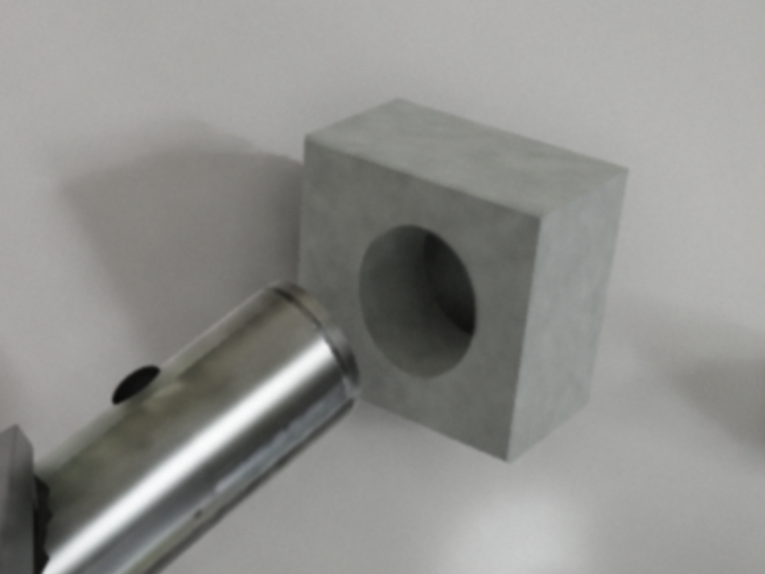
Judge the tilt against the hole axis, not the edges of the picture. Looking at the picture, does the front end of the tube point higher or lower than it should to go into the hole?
higher
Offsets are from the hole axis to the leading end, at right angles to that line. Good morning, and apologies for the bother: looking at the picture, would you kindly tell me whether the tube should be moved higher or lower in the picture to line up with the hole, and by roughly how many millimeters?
Lower, by 2 mm
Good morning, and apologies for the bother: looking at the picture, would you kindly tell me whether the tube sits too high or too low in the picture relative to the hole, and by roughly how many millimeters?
Too high, by 2 mm
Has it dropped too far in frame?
No
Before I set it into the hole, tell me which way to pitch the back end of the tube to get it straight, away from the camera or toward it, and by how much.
Toward the camera by 20.5°
